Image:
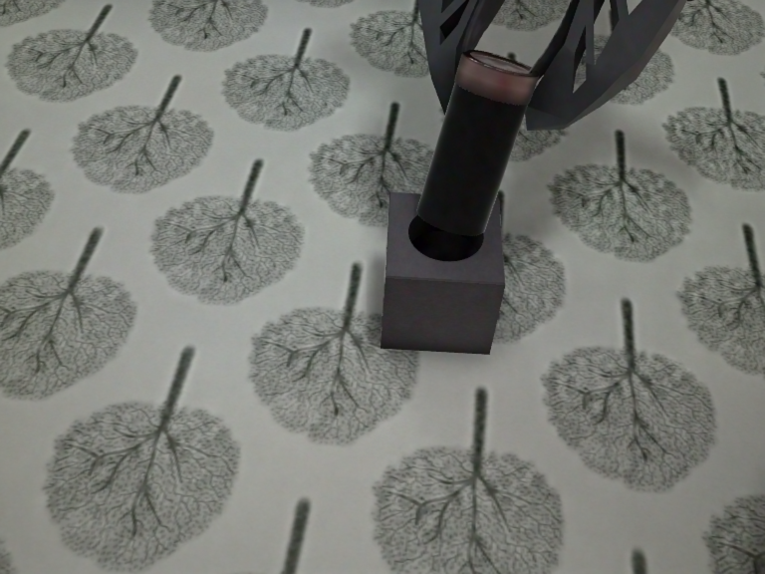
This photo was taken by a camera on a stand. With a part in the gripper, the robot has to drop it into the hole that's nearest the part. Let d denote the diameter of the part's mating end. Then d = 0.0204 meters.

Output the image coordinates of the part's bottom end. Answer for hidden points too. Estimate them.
(451,219)

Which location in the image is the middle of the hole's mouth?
(446,233)

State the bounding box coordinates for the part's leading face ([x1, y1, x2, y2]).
[416, 204, 485, 235]

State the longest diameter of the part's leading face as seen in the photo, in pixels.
72

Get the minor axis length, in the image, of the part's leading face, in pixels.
25

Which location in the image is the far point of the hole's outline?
(449,207)

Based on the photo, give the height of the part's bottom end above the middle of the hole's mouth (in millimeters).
6.0

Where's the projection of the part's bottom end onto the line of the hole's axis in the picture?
(448,218)

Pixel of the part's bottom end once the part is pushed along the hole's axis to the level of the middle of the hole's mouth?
(448,234)

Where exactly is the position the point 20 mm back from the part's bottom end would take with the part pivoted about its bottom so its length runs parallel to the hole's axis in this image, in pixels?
(458,166)

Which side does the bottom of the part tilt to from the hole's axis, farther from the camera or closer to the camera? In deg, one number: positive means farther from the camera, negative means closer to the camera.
-24

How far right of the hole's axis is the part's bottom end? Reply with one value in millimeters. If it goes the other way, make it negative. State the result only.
0.8

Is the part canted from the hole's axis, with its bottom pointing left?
Yes

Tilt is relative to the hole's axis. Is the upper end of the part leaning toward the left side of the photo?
No
